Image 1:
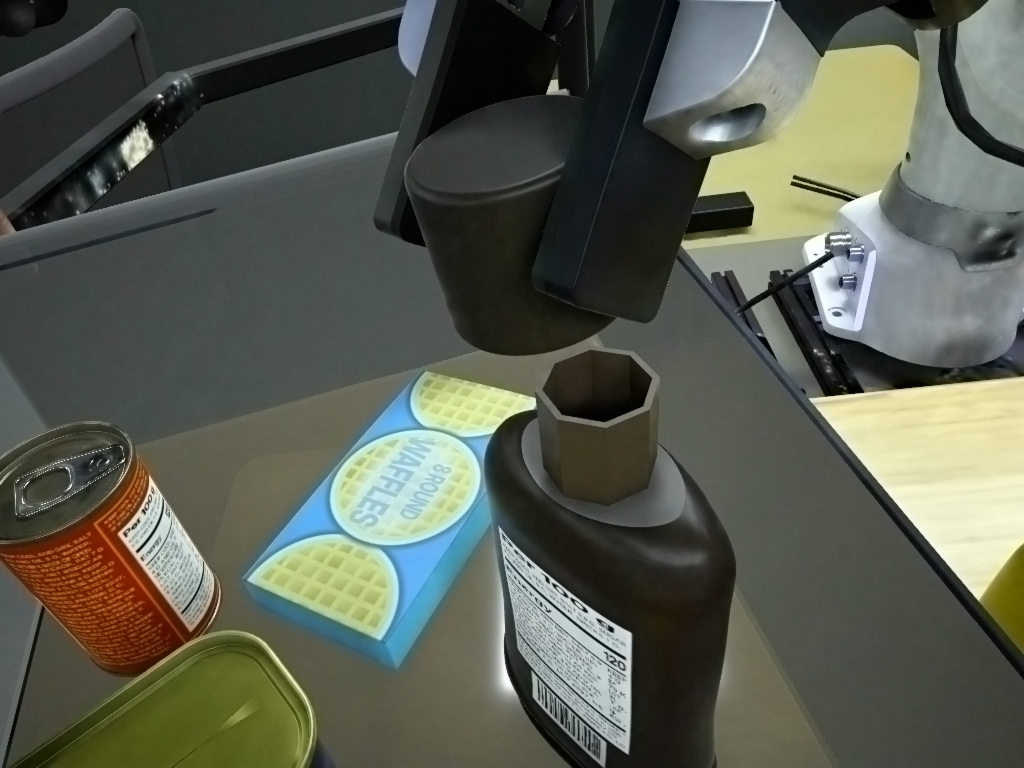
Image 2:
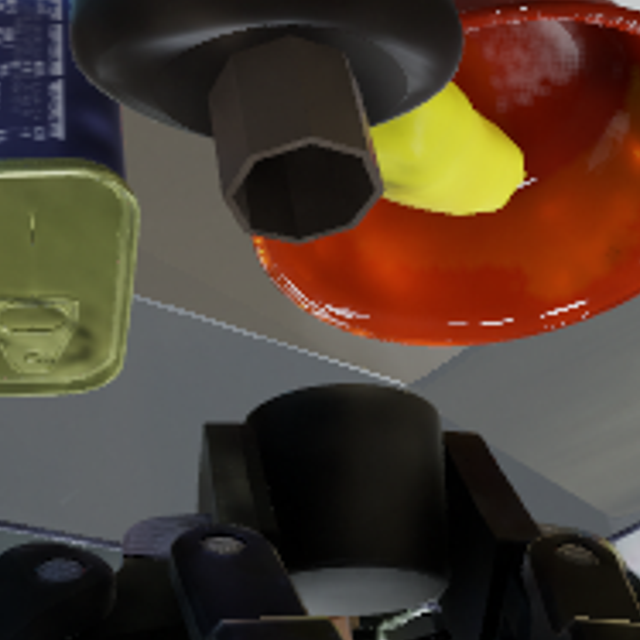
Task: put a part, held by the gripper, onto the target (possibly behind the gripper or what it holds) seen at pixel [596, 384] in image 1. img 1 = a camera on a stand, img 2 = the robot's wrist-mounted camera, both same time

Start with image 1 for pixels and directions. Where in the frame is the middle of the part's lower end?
(542, 294)
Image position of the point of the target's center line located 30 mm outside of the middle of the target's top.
(591, 257)
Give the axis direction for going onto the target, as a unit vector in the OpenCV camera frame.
[0.10, 0.74, 0.66]
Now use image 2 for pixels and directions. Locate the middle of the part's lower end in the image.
(341, 424)
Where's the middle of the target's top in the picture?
(304, 194)
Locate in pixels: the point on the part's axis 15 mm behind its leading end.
(345, 518)
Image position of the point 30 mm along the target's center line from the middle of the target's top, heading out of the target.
(334, 355)
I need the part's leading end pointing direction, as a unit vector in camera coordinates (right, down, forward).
[0.01, -0.96, 0.28]
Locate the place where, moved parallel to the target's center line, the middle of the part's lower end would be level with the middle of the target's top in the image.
(311, 256)
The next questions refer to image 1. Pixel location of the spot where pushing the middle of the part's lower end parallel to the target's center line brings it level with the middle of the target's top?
(556, 434)
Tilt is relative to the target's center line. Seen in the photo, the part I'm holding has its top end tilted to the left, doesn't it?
Yes
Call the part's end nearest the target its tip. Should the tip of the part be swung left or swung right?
It should be swung left.
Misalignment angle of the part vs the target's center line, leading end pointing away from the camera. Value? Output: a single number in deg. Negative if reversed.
1
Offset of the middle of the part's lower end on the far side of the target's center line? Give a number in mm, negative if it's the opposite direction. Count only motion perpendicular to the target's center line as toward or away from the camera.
-13.6
